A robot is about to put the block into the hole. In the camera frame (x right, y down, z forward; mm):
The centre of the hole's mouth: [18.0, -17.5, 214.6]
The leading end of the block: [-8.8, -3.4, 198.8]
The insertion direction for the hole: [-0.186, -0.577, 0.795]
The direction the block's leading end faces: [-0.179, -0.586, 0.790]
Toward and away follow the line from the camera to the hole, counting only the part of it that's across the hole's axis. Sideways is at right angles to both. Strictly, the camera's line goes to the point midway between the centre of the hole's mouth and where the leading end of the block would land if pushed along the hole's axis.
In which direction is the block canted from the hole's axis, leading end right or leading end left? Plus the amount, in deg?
1° right
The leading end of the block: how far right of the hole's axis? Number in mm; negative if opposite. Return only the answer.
-29.4
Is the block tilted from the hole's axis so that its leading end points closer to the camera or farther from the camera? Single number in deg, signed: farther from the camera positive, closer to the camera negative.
0
